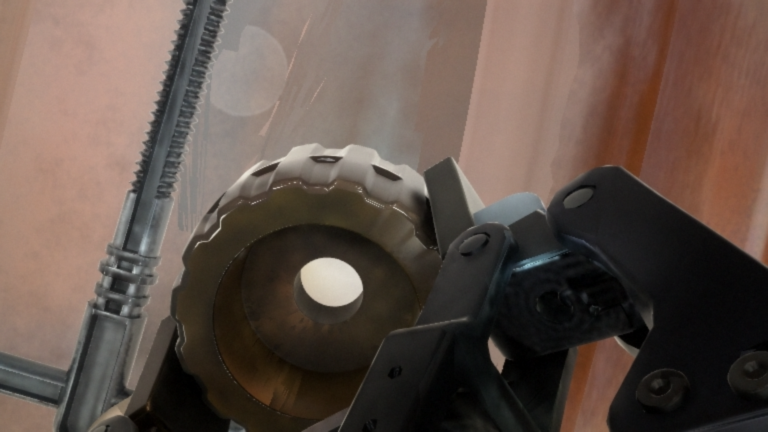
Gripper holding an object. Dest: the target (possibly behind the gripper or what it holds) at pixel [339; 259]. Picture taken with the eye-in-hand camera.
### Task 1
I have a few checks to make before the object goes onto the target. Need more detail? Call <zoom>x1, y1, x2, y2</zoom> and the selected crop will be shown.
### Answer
<zoom>170, 52, 550, 432</zoom>
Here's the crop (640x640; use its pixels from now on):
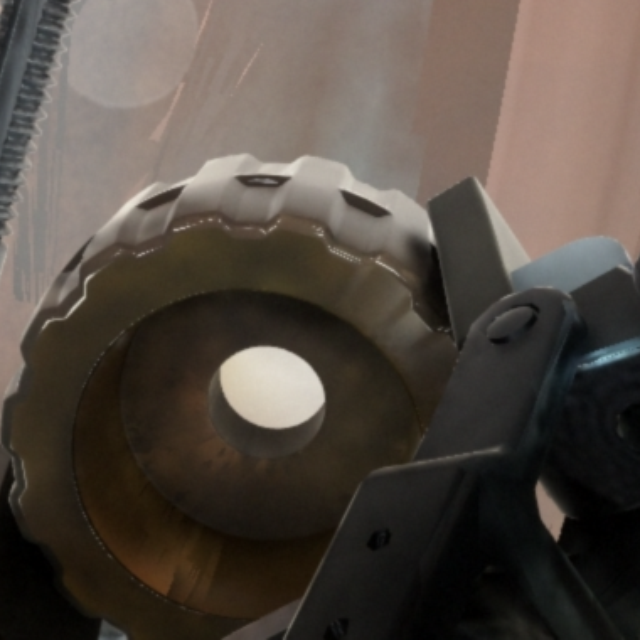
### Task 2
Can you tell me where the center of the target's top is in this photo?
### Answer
(285, 349)
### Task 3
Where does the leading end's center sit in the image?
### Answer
(276, 373)
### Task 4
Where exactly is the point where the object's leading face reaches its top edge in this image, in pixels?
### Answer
(271, 150)
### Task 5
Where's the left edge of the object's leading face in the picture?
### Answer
(53, 371)
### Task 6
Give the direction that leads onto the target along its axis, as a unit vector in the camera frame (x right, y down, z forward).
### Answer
[0.02, -0.13, 0.99]
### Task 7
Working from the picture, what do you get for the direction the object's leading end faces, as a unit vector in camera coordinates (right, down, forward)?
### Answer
[0.05, -0.25, 0.97]
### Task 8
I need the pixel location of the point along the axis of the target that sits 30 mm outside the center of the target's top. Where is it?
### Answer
(266, 395)
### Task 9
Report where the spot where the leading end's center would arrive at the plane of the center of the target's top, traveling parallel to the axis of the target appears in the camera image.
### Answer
(279, 366)
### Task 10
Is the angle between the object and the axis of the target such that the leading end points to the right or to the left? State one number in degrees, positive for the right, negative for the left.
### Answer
1
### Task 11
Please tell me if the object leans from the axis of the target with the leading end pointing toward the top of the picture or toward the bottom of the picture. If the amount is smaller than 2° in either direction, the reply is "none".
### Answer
up
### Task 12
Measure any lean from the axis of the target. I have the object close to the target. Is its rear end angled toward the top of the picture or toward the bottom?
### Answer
Bottom
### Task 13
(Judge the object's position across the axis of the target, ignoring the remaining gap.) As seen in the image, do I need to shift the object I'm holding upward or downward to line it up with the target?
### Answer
upward
